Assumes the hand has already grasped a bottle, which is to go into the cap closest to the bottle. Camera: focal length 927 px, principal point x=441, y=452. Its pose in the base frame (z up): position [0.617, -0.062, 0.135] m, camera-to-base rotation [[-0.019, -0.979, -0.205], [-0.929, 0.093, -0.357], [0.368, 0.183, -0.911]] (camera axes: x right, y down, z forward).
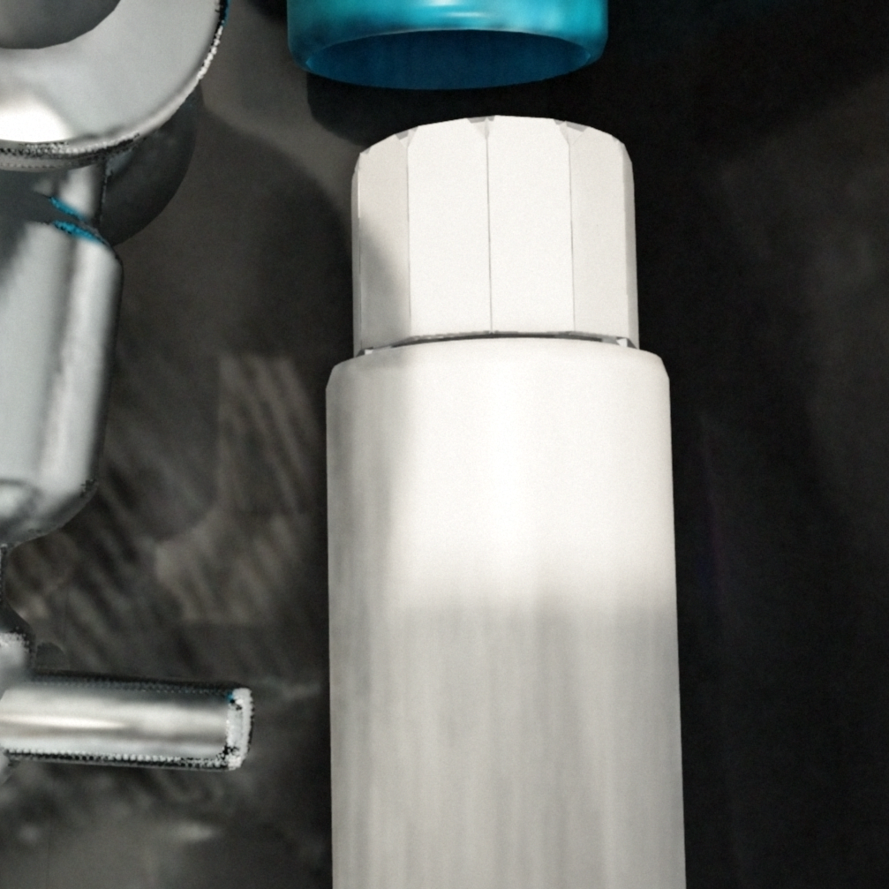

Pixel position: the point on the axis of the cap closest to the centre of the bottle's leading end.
x=450, y=178
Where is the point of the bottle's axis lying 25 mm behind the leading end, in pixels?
x=495, y=379
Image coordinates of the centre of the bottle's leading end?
x=490, y=172
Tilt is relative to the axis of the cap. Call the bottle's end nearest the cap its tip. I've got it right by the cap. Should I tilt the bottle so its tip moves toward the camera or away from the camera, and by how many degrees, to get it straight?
Tip toward the camera, 15°
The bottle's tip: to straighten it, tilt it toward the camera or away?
Toward, by 15°.
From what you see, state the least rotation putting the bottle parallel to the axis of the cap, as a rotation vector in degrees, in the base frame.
[0, -14, 5]
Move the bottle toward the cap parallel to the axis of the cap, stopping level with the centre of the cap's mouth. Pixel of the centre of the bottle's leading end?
x=489, y=48
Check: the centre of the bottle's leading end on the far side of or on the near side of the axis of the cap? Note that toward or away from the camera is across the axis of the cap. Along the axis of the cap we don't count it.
Near side
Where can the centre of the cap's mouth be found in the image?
x=448, y=62
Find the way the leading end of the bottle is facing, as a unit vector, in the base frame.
[0.97, -0.09, -0.24]
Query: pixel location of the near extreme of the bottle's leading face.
x=493, y=114
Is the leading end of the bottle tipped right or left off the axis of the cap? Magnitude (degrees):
0°
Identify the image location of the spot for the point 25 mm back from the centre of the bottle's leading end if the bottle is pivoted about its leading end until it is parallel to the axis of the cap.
x=492, y=379
